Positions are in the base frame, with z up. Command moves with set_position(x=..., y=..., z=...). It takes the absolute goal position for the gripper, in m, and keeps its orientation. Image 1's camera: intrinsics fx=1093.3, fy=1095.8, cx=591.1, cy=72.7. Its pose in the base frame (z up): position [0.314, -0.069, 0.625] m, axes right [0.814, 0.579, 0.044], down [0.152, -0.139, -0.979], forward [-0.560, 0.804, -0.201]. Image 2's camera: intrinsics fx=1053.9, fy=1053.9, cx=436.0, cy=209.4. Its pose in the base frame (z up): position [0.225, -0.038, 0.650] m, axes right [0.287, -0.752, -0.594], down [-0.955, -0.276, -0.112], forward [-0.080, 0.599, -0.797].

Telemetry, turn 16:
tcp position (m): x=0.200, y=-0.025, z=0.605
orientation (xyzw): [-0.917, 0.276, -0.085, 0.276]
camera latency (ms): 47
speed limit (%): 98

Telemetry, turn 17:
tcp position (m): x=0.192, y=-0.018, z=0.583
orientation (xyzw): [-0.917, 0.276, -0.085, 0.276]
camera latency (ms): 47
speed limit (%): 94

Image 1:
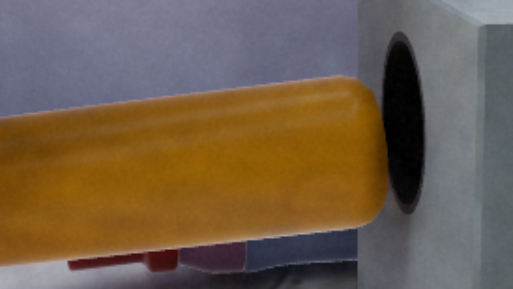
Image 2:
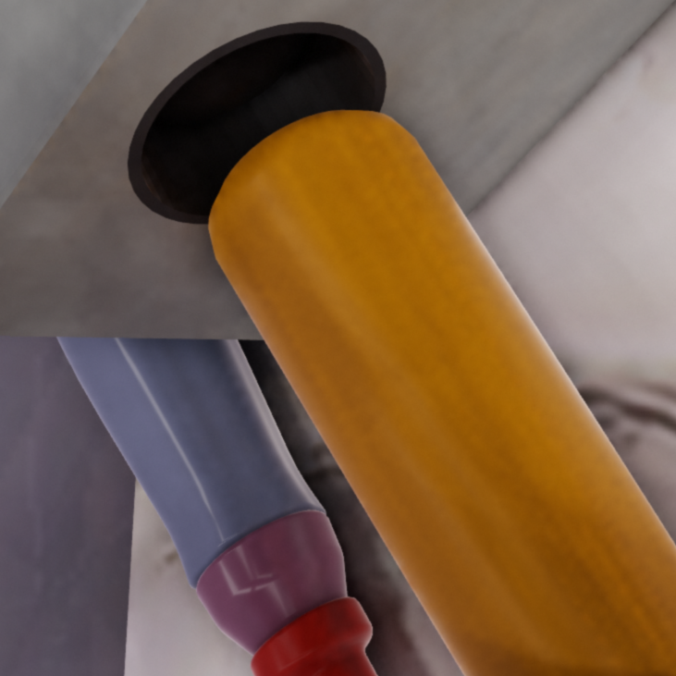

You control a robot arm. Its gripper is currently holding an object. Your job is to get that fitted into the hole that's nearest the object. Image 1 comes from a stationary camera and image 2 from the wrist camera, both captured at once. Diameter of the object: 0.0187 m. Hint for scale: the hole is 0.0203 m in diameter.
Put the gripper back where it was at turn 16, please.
set_position(x=0.200, y=-0.025, z=0.605)
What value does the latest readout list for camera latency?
47 ms
